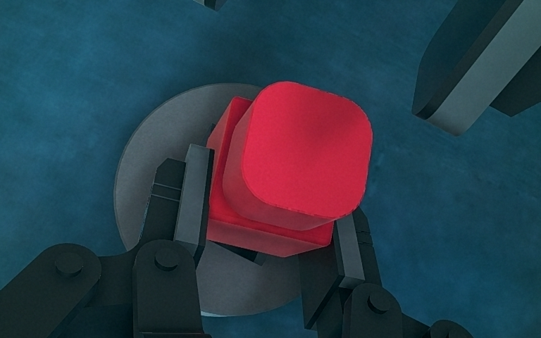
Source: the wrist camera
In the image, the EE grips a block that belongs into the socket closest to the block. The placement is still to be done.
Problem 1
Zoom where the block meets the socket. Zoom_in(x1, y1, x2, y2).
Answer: zoom_in(80, 8, 410, 338)
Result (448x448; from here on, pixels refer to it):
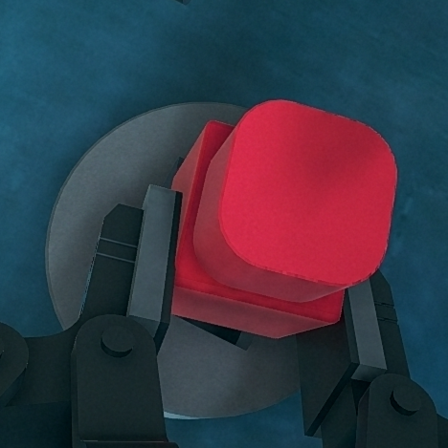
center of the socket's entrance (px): x=212, y=251
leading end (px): x=226, y=256
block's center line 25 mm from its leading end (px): x=256, y=233
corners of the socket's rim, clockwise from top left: x=178, y=155, x=307, y=221, x=247, y=351, x=110, y=283
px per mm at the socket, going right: 4.3
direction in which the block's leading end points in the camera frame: [-0.27, 0.22, 0.94]
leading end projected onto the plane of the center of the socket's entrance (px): x=223, y=261
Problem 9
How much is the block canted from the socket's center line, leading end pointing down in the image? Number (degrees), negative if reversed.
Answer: -1
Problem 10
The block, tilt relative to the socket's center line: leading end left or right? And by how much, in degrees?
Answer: 5° left
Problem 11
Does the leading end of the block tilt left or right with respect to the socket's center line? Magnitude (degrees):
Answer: 5° left
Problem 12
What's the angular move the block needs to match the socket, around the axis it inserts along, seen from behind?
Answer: 14 degrees clockwise
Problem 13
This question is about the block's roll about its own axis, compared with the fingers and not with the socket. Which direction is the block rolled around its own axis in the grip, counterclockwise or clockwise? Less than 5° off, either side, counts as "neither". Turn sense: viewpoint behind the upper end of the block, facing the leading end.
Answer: neither
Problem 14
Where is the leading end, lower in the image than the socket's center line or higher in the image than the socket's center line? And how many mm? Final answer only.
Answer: 2.3 mm lower
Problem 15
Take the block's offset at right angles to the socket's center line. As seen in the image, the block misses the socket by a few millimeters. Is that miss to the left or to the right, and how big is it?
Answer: To the right, 2.6 mm
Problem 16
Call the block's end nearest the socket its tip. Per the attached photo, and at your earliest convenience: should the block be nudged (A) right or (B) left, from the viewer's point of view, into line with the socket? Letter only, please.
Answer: B
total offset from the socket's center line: 3.5 mm
